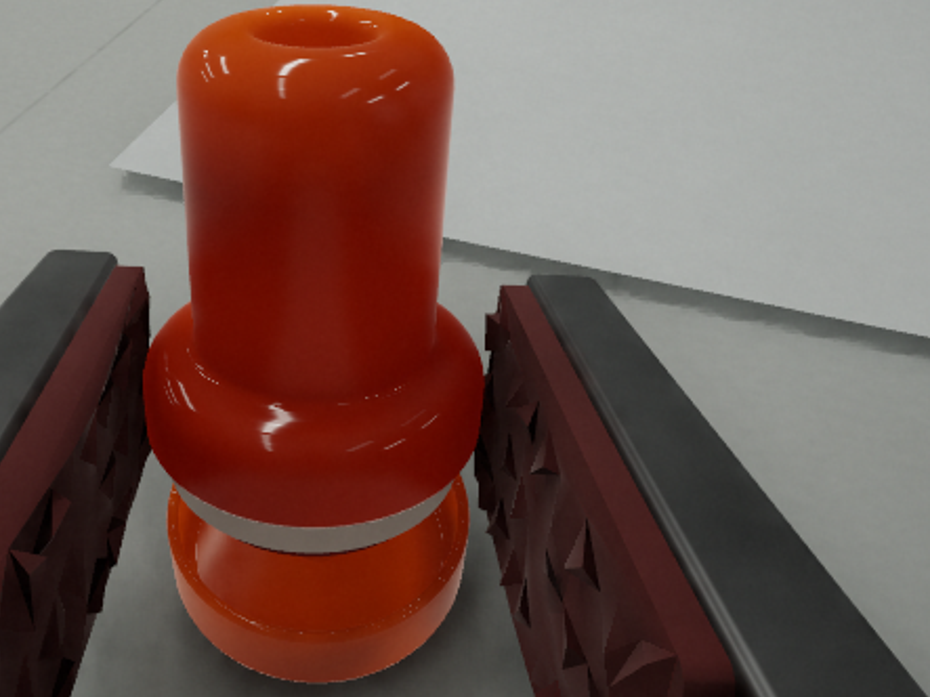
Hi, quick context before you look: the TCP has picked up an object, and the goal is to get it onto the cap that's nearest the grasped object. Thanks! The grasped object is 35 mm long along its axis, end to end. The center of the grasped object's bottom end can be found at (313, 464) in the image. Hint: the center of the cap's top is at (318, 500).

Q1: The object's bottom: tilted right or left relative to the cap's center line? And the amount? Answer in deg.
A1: left, 1 deg
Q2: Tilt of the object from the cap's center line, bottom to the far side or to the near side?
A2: near side
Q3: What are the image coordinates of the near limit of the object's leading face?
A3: (314, 567)
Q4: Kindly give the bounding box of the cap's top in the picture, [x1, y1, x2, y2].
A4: [165, 390, 470, 639]
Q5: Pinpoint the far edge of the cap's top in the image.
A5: (316, 389)
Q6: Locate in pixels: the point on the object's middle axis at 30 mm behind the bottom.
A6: (315, 109)
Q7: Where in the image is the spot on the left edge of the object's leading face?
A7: (177, 465)
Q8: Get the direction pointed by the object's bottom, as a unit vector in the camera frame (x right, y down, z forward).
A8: [-0.01, 0.87, 0.50]
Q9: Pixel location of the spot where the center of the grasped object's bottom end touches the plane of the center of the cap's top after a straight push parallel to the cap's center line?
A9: (313, 496)
